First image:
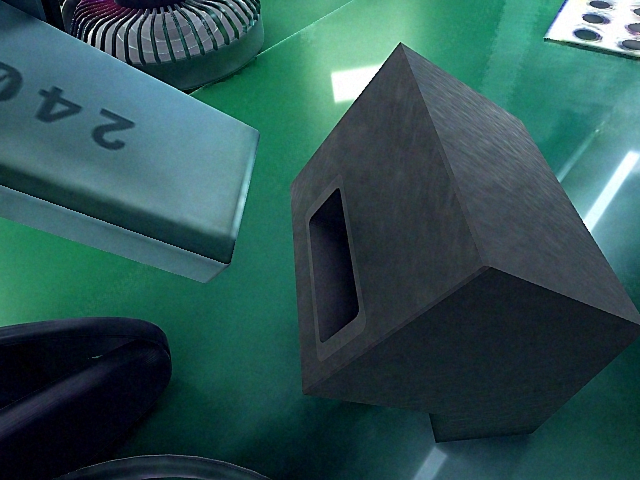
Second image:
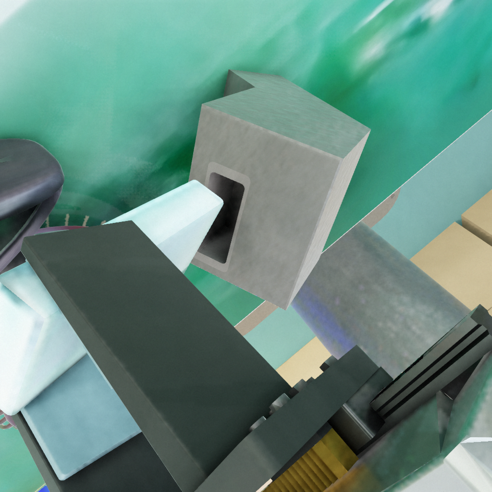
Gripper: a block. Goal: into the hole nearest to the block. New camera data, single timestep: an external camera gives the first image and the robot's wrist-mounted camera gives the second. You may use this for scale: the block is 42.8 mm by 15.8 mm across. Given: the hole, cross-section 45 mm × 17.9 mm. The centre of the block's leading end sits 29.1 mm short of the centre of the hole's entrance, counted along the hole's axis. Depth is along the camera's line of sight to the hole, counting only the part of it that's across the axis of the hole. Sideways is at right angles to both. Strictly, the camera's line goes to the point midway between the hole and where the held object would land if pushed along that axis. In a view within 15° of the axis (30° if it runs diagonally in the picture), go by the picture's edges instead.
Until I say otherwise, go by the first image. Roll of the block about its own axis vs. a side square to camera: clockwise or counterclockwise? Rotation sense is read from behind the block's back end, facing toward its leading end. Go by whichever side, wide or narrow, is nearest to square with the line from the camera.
Counterclockwise
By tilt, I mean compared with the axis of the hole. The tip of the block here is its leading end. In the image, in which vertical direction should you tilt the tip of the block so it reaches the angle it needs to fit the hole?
Up
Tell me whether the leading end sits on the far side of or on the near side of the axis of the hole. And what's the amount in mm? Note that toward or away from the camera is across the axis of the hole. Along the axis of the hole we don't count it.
Far side, 6.0 mm
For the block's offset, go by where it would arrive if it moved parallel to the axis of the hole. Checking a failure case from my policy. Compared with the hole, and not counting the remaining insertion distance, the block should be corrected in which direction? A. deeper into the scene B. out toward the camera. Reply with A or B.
B
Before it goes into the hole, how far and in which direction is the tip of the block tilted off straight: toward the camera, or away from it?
2° toward the camera
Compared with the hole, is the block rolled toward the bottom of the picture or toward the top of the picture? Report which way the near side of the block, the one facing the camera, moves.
Down
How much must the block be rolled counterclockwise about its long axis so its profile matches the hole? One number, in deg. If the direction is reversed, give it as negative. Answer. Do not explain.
14
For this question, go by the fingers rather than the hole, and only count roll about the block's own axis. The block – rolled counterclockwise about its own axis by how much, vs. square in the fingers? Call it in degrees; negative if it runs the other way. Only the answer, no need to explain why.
-1
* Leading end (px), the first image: x=237, y=205
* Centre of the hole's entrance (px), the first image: x=330, y=259
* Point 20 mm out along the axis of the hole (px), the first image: x=267, y=240
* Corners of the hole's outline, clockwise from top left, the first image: x=339, y=185, x=360, y=314, x=320, y=345, x=308, y=220
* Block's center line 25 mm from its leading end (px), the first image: x=143, y=166
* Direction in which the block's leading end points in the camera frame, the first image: [0.83, 0.35, 0.43]
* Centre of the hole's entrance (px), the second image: x=218, y=220
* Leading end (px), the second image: x=189, y=228
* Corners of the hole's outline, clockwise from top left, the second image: x=210, y=170, x=245, y=185, x=225, y=265, x=194, y=250
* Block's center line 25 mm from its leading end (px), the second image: x=154, y=252
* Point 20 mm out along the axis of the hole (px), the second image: x=196, y=237
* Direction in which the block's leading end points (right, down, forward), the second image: [0.39, -0.37, 0.84]
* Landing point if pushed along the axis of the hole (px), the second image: x=222, y=204
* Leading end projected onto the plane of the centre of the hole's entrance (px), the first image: x=327, y=236
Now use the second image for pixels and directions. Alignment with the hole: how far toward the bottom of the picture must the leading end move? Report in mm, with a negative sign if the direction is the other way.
4.7
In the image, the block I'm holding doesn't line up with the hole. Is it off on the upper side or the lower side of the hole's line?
upper
